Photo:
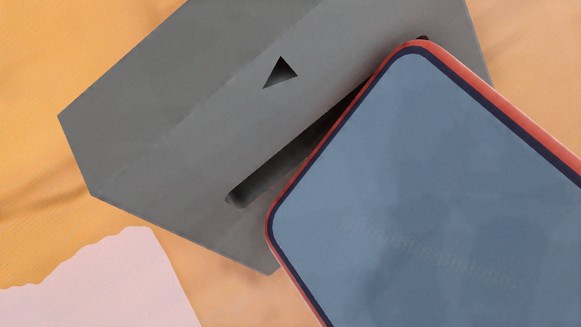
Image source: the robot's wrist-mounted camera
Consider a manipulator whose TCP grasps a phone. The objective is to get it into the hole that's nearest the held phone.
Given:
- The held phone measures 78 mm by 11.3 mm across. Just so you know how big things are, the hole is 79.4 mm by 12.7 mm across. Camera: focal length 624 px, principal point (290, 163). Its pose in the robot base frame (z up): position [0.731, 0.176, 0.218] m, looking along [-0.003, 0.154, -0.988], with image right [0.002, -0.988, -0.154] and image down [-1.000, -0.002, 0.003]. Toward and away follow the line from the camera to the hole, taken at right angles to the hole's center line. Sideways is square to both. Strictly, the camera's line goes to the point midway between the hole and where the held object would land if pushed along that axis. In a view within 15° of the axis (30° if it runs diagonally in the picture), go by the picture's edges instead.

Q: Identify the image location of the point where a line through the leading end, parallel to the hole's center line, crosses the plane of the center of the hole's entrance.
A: (326, 122)

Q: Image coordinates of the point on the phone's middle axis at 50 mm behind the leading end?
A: (441, 252)

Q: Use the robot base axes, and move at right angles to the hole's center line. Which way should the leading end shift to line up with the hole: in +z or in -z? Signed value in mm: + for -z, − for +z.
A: 2

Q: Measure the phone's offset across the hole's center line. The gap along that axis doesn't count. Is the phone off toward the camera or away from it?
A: toward

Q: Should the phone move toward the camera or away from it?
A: away

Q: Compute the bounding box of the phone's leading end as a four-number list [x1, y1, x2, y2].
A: [261, 39, 414, 217]

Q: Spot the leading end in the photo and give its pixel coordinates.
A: (335, 134)

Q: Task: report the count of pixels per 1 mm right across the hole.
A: 3.2

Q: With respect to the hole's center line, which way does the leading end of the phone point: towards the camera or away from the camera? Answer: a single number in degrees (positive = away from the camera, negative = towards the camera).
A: 4

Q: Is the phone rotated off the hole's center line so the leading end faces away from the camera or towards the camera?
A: away

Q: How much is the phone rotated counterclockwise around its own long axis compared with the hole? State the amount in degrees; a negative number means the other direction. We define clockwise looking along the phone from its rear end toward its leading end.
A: 16

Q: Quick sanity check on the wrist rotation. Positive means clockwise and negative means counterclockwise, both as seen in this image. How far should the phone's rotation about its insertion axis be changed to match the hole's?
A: 16°

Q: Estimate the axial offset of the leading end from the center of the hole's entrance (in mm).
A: 6 mm

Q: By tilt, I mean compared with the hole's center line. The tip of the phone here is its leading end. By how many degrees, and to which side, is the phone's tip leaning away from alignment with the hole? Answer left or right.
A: 3 degrees, left

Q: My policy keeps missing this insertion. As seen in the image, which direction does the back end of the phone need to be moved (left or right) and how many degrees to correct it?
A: Left, 3 degrees

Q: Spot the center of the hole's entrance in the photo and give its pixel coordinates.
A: (328, 125)

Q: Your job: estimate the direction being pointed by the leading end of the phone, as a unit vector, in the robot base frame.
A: [0.62, 0.58, -0.52]

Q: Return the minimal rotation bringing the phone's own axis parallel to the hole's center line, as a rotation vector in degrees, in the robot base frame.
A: [1, -4, -3]
